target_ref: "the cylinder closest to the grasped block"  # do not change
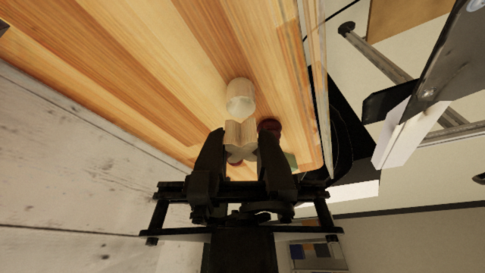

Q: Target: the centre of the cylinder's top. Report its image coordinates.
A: (241, 107)
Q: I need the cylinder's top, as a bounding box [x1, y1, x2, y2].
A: [225, 95, 256, 118]
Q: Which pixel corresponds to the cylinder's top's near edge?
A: (240, 95)
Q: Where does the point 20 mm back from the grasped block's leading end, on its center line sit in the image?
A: (241, 148)
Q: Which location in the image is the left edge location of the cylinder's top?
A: (225, 108)
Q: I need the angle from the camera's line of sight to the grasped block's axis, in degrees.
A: 46°
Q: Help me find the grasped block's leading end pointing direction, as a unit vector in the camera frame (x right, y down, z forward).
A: [-0.01, -0.75, 0.66]
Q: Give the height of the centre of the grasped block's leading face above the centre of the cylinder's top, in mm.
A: 29 mm
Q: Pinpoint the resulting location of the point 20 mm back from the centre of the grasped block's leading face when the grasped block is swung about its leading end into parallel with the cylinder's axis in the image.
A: (241, 149)
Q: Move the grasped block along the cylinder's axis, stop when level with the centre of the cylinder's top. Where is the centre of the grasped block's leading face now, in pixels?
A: (241, 106)
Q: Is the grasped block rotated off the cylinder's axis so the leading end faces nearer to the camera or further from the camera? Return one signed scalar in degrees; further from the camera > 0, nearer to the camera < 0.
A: 3
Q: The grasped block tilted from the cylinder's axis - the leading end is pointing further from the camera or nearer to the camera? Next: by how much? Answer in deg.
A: Further, 3°
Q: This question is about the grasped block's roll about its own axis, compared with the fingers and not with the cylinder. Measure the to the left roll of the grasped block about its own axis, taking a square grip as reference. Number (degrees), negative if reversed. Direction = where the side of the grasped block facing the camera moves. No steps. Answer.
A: 7
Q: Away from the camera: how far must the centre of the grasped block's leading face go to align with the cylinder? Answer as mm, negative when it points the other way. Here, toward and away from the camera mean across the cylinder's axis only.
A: 2
